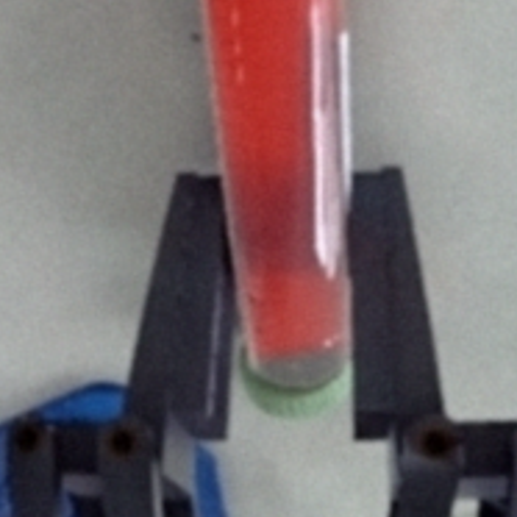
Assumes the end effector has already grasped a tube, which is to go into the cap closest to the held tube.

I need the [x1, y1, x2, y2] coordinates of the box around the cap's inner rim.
[247, 321, 340, 388]
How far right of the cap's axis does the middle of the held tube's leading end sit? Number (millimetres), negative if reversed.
1.7
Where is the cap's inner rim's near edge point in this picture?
(301, 388)
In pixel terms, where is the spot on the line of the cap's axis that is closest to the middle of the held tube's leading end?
(286, 315)
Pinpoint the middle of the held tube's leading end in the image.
(299, 351)
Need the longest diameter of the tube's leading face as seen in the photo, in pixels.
103 px
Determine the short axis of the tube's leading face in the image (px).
69 px
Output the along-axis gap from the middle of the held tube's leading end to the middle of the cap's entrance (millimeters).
15.6 mm
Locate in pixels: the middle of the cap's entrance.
(294, 353)
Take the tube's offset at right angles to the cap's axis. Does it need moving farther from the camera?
Yes.
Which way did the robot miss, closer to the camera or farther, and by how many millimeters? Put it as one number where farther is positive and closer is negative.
-14.9 mm
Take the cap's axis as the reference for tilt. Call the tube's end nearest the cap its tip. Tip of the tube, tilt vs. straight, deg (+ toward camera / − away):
4°
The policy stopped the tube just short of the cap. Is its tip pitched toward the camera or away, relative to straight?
Its tip is pitched toward the camera.
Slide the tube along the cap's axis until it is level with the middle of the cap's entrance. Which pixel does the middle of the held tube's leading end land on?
(307, 389)
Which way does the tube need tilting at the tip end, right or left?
Right
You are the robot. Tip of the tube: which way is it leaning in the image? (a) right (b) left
b
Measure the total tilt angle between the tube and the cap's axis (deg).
6°
